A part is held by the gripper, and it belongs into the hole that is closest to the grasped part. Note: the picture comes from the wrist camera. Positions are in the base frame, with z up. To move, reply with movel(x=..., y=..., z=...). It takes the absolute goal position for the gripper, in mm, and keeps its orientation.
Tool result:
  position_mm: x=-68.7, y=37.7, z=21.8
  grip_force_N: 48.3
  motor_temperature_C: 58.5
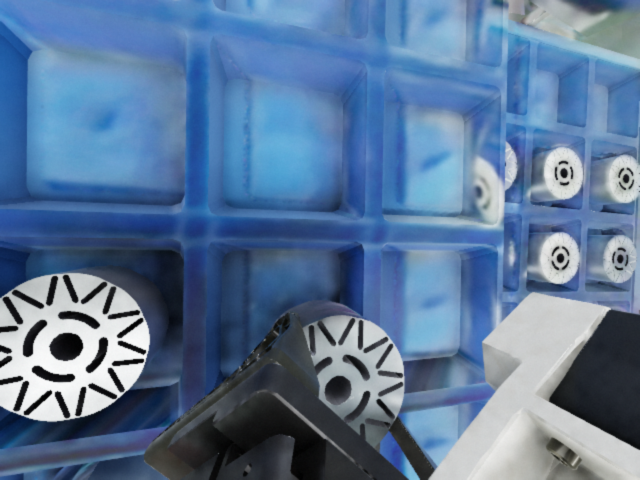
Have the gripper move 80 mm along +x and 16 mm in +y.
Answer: movel(x=11.3, y=53.7, z=21.8)
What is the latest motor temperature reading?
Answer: 58.5 C
